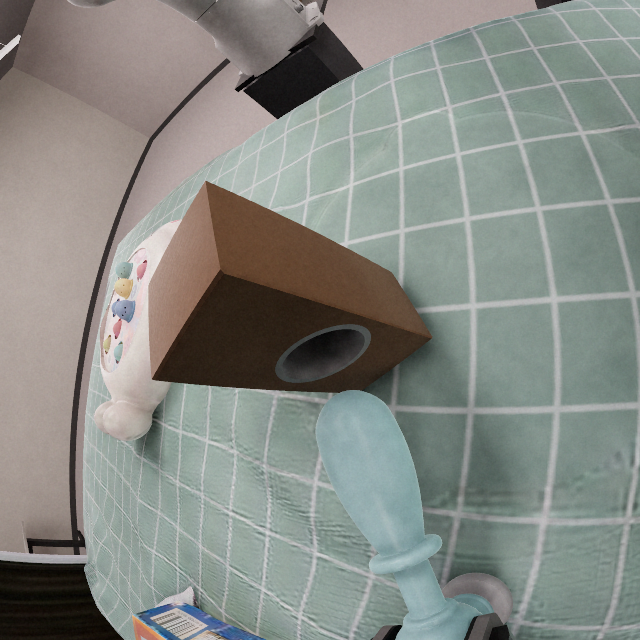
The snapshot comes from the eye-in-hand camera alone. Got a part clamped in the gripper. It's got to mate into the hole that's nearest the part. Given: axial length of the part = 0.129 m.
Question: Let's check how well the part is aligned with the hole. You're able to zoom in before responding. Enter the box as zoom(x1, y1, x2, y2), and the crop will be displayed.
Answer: zoom(200, 250, 590, 640)
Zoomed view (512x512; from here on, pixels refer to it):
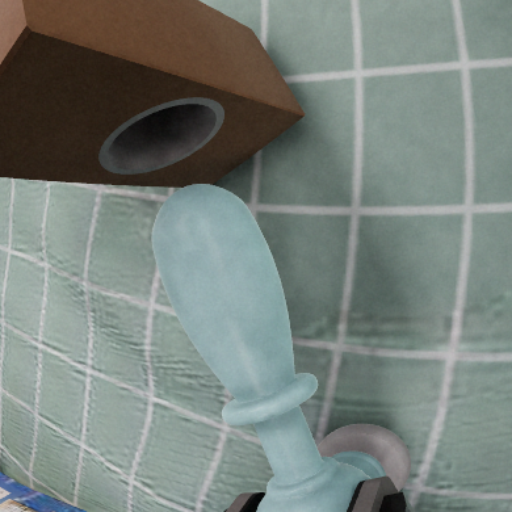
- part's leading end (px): (184, 189)
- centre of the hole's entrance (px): (163, 140)
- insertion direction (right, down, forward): [-0.33, -0.77, 0.54]
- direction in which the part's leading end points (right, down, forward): [-0.32, -0.78, 0.53]
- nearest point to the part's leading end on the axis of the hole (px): (176, 173)
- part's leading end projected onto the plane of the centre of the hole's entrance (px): (172, 158)

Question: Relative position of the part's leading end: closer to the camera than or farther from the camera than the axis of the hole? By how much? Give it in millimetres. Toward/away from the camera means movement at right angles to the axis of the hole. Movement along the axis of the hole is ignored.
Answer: 14.7 mm farther

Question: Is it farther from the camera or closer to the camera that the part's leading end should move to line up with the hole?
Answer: closer

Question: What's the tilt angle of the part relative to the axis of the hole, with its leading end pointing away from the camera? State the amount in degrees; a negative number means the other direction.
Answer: -1

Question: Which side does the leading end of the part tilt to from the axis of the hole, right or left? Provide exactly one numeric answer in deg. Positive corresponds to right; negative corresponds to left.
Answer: 1

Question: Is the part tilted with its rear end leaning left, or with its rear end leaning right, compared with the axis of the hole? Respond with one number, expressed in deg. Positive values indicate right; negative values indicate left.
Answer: -1
